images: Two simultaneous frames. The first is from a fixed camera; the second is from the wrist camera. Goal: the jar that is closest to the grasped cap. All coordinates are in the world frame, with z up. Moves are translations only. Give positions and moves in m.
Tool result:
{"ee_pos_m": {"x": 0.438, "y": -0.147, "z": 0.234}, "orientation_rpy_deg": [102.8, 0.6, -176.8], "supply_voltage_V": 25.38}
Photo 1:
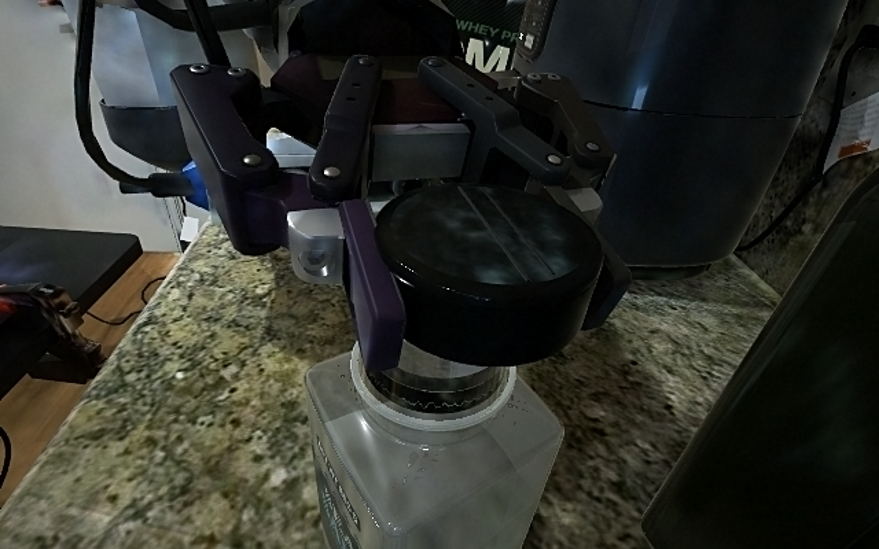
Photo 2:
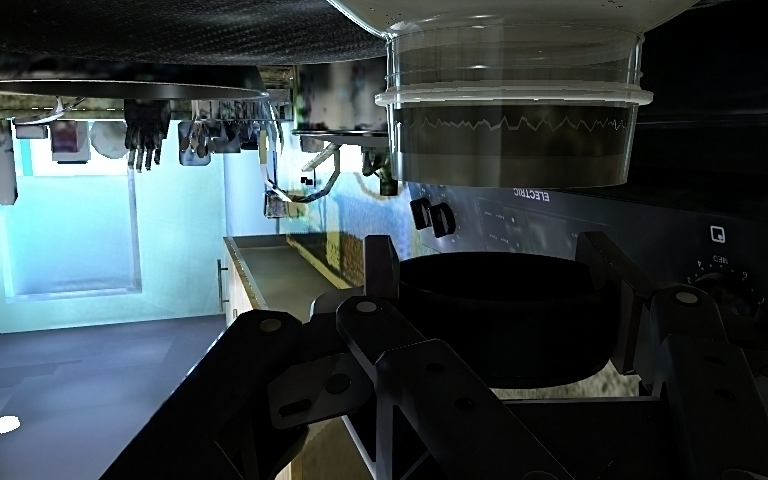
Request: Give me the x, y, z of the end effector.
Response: {"x": 0.438, "y": -0.147, "z": 0.234}

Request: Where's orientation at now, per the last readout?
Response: [102.8, 0.6, -176.8]
